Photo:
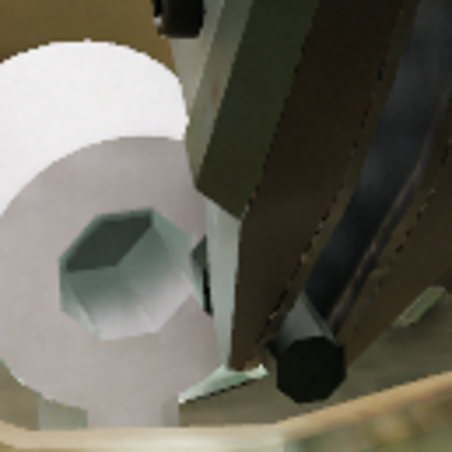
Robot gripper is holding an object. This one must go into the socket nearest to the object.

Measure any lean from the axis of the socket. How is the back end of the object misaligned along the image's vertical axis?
Tilted up
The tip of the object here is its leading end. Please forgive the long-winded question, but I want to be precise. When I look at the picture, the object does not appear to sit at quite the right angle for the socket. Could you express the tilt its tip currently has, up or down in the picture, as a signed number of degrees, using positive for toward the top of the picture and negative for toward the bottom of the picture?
-2°
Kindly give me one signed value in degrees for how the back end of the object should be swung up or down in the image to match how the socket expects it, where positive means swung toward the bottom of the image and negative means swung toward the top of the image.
+2°
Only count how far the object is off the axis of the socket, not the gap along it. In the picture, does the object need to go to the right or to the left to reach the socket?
It needs to go to the left.
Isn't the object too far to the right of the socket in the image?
Yes
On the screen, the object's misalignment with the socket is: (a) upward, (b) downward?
(a) upward
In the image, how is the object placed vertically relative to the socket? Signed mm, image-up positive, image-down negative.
+1.7 mm
